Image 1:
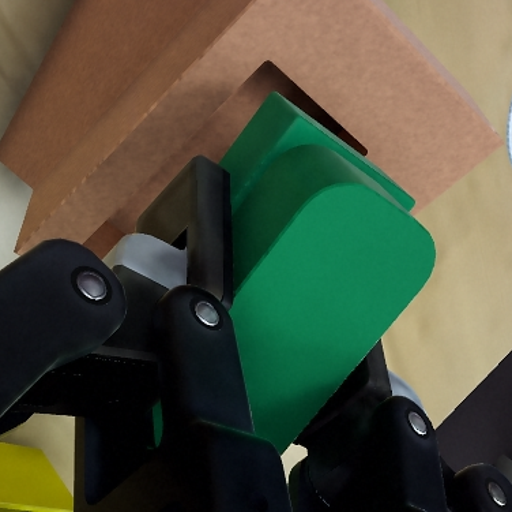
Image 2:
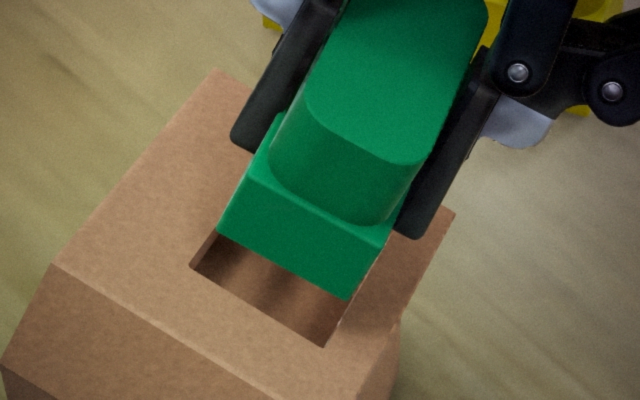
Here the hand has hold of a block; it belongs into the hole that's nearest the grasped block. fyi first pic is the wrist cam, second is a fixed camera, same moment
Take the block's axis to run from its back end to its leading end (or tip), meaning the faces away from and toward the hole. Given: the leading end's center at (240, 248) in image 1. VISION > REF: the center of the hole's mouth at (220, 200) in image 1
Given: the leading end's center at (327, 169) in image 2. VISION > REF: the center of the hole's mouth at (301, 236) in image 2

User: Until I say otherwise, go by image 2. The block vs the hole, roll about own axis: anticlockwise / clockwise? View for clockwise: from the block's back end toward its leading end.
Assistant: anticlockwise

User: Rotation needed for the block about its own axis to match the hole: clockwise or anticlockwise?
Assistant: clockwise

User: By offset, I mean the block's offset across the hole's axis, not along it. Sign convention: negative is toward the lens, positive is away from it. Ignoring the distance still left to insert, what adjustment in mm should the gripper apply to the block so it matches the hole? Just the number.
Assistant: 2.3

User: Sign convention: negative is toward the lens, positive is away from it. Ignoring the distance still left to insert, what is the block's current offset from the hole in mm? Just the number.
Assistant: -2.3

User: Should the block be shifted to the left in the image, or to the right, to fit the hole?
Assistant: It should be shifted to the right.

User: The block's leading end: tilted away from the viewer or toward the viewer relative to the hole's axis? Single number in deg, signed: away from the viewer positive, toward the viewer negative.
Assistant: 13

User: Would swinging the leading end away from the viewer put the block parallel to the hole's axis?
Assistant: no
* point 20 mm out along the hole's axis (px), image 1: (224, 251)
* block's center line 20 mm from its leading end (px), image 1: (261, 293)
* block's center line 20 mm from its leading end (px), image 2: (363, 111)
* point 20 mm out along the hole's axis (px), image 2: (342, 169)
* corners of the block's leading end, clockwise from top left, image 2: (309, 47), (431, 114), (347, 303), (213, 230)
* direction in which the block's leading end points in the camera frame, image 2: [-0.37, 0.60, 0.71]
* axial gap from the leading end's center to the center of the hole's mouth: 19.4 mm
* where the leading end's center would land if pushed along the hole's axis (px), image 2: (288, 235)
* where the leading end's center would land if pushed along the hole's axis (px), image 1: (235, 200)

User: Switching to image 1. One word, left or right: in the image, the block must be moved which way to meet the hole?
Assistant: left

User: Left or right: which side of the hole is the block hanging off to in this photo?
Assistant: right

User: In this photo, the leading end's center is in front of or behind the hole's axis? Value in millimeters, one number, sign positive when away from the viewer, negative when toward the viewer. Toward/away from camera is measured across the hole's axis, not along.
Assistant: 0.2

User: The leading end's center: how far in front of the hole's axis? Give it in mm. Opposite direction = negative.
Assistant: -0.2
